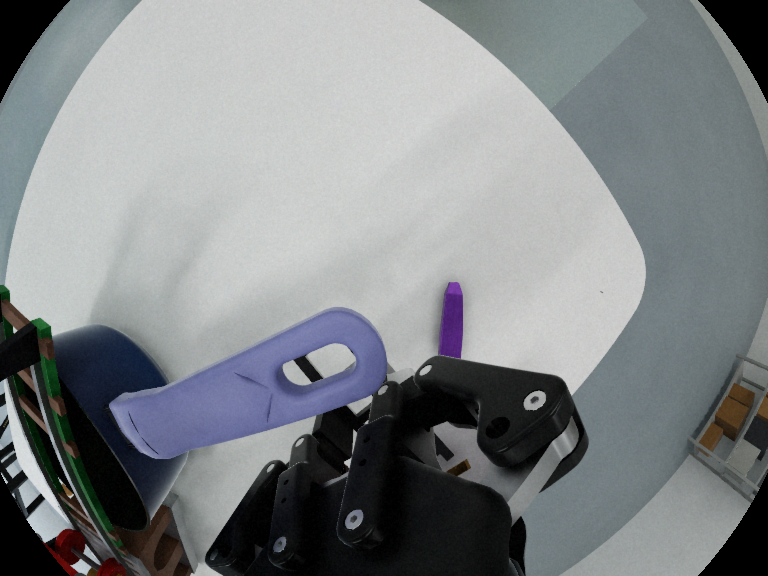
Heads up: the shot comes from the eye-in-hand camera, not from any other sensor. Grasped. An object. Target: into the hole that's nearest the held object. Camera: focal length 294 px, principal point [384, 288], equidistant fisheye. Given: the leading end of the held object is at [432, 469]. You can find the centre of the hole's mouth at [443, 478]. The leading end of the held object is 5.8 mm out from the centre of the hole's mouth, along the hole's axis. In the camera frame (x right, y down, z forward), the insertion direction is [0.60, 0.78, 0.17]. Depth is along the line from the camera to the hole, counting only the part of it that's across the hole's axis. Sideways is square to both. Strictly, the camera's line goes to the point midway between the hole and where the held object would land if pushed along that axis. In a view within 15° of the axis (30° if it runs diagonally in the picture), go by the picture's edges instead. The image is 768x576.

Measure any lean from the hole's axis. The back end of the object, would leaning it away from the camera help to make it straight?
No
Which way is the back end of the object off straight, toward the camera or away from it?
Away from the camera, by 5°.
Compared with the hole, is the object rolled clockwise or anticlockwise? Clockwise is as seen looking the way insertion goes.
Anticlockwise
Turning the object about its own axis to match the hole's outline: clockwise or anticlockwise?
Clockwise
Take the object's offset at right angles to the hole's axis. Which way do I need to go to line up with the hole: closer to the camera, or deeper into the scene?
Closer to the camera.
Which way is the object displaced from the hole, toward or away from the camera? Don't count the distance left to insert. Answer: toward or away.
away
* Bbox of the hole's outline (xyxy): [420, 460, 468, 495]
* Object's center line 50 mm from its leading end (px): [383, 418]
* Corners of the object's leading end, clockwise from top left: [411, 482], [450, 450], [454, 455], [414, 488]
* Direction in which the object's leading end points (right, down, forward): [0.60, 0.79, 0.08]
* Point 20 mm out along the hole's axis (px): [425, 463]
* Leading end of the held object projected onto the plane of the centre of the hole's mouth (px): [437, 474]
